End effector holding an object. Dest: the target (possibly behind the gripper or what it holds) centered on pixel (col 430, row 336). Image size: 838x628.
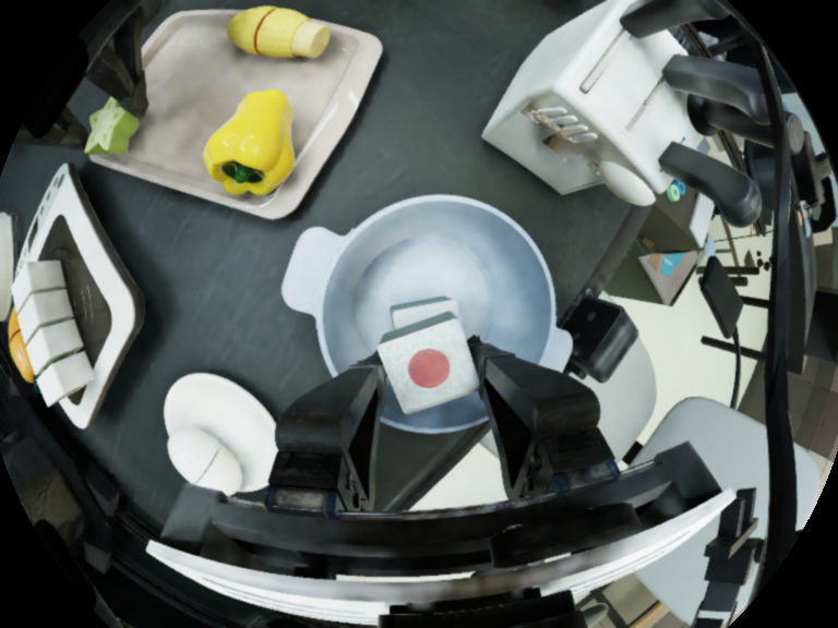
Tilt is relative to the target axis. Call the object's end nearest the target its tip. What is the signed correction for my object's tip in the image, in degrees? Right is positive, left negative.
-9°
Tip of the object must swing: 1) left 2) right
1
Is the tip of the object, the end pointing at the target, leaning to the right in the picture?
Yes
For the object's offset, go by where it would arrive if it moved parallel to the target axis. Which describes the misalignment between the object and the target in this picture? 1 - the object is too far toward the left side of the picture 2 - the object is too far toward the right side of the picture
1
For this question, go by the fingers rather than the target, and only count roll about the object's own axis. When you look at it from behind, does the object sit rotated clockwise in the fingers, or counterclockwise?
counterclockwise
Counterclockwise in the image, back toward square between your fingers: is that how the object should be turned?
No
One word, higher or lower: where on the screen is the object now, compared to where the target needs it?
lower
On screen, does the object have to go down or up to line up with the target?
Up
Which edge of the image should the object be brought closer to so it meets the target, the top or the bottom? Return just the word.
top
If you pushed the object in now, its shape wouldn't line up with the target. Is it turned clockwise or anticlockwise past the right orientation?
It's turned anticlockwise past it.
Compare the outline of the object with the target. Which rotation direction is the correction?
Clockwise
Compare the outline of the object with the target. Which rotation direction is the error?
Counterclockwise
